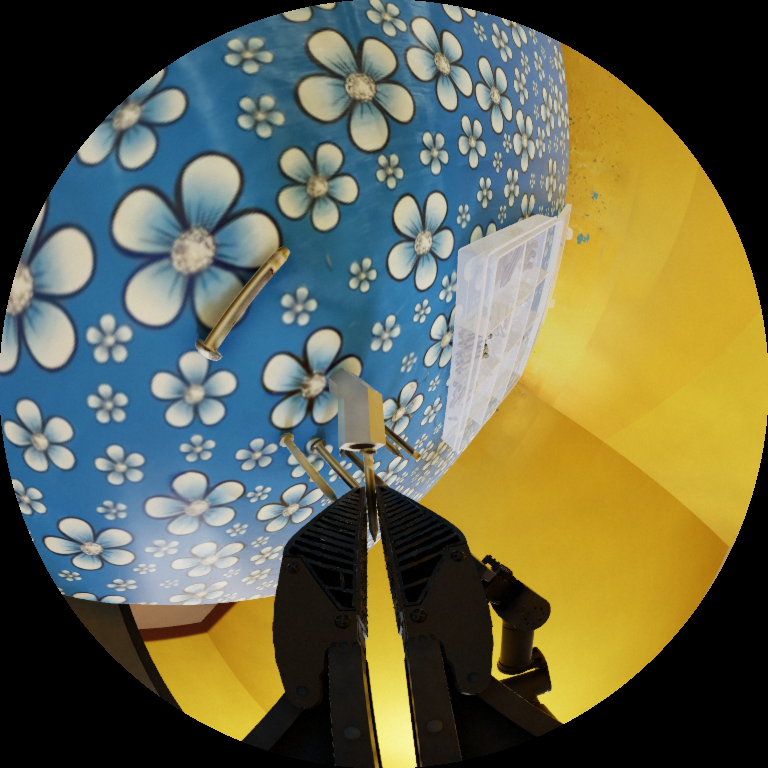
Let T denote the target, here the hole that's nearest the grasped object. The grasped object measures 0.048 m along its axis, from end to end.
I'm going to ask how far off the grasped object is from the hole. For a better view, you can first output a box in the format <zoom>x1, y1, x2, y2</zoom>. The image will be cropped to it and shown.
<zoom>340, 430, 440, 530</zoom>
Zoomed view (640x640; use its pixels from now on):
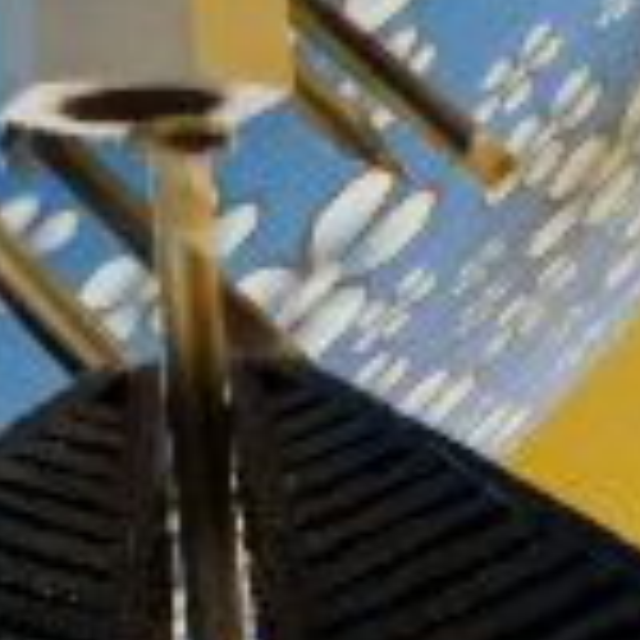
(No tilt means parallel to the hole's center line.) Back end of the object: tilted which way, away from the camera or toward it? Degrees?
Away from the camera, 10°
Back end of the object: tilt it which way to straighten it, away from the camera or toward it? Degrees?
Toward the camera, 10°
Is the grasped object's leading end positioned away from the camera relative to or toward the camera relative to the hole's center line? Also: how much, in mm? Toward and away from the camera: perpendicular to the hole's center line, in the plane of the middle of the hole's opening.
Hard to tell from this view: somewhere between 10 mm toward and 0 mm. I'd look again from closer, or from another side.
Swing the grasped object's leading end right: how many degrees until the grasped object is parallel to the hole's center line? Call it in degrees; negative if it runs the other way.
1
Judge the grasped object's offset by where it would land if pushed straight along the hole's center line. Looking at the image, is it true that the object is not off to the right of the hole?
No
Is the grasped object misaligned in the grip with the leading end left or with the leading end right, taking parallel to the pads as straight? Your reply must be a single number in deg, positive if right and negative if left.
0
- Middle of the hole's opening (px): (140,106)
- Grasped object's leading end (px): (175,117)
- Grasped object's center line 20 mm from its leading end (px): (194,373)
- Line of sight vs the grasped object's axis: 88°
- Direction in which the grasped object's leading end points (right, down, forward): [-0.08, -0.96, 0.27]
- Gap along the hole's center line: 1 mm
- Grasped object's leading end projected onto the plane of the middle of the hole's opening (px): (174,100)
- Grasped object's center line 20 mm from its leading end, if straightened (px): (192,374)
